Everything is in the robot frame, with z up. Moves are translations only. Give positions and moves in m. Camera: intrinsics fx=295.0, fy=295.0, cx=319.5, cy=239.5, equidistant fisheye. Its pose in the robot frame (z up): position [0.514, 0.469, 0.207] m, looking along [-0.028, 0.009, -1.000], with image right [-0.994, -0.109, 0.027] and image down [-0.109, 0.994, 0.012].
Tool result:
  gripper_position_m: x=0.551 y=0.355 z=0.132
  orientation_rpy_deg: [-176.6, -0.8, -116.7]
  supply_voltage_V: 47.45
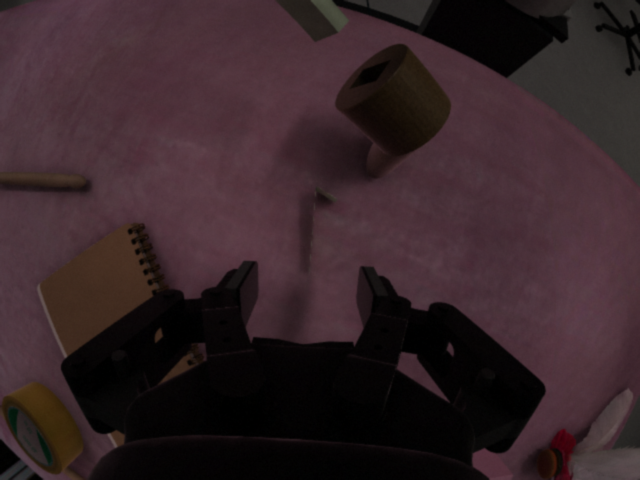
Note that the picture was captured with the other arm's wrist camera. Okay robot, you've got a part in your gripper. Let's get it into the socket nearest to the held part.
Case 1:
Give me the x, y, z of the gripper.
x=0.551 y=0.355 z=0.132

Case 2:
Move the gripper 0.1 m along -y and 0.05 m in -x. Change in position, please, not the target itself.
x=-0.050 y=-0.100 z=0.000
